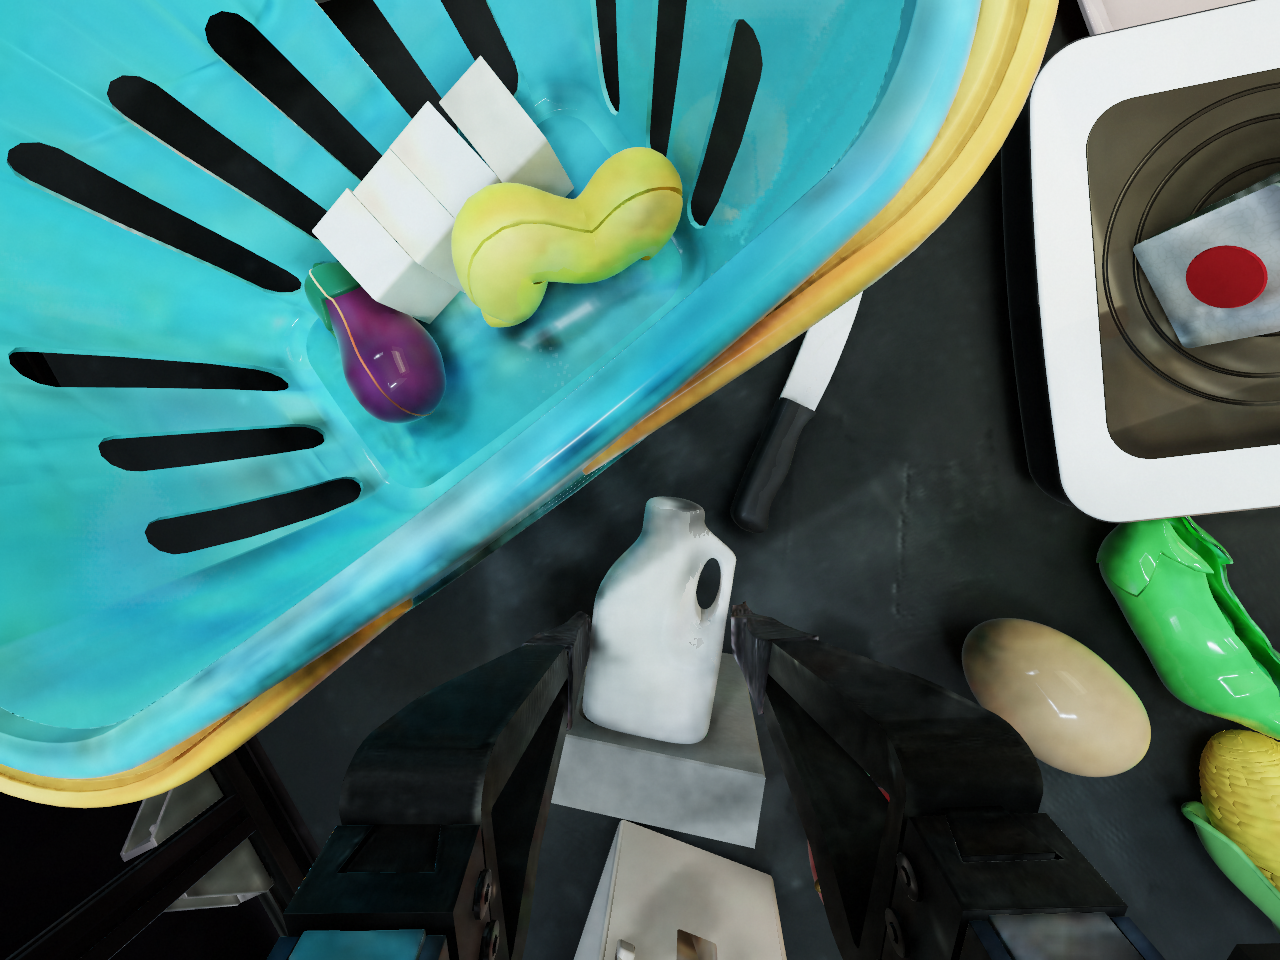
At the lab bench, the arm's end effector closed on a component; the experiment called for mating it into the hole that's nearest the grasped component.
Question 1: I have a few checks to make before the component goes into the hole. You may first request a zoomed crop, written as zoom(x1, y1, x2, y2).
zoom(430, 450, 800, 820)
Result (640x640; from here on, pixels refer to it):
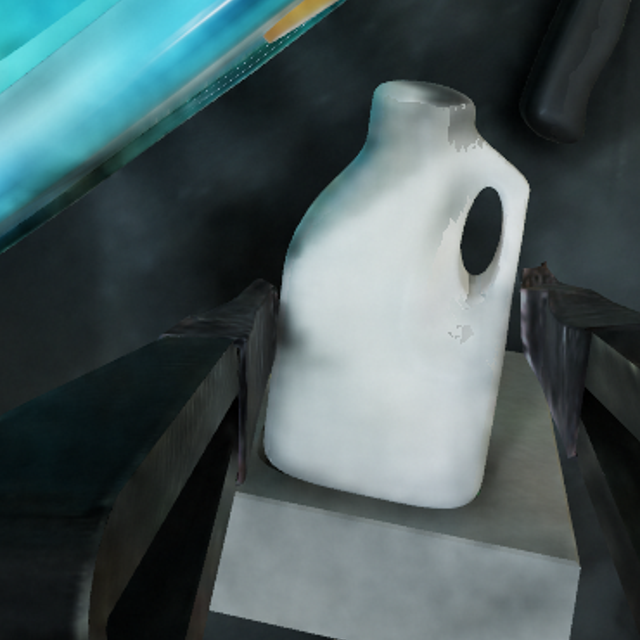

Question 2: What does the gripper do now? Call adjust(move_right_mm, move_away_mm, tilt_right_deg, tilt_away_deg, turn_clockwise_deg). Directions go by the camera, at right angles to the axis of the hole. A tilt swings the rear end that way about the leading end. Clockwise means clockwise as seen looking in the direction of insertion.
adjust(-0.5, 3.6, -1, 5, 0)
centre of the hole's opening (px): [372, 442]
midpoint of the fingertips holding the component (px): [395, 291]
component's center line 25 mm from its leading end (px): [391, 329]
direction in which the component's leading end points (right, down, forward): [-0.13, 0.98, 0.18]
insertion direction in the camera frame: [-0.12, 0.99, 0.09]
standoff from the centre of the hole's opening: 1.2 mm
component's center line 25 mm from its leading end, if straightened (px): [390, 324]
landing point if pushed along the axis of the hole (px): [373, 453]
